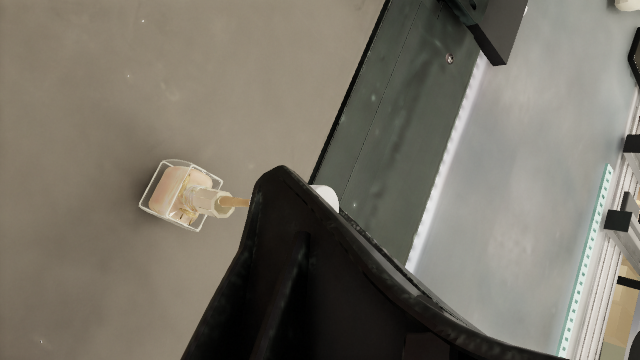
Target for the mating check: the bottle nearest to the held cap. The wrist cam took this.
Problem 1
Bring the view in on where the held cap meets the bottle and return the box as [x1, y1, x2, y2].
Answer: [170, 150, 270, 250]
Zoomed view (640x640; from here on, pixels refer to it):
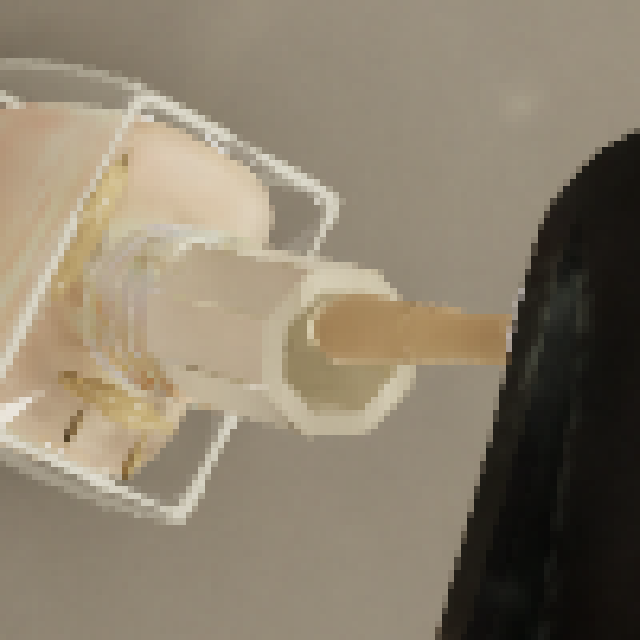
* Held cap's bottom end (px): (320, 325)
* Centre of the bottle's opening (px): (340, 352)
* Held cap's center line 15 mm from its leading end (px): (473, 337)
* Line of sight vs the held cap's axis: 35.8°
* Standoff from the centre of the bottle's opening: 2 mm
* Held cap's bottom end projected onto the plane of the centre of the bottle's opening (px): (304, 321)

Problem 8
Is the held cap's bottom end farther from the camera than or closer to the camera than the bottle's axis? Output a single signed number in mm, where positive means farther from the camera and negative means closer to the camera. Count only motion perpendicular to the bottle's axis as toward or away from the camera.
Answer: -3

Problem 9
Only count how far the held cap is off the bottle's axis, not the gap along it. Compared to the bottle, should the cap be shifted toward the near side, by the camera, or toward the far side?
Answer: Toward the far side, 3 mm.

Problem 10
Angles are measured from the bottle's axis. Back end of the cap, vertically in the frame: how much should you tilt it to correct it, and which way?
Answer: 5.5°, down

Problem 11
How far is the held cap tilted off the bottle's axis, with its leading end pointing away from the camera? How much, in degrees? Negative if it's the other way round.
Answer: -7.5

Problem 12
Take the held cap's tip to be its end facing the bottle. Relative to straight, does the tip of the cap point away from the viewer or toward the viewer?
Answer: toward
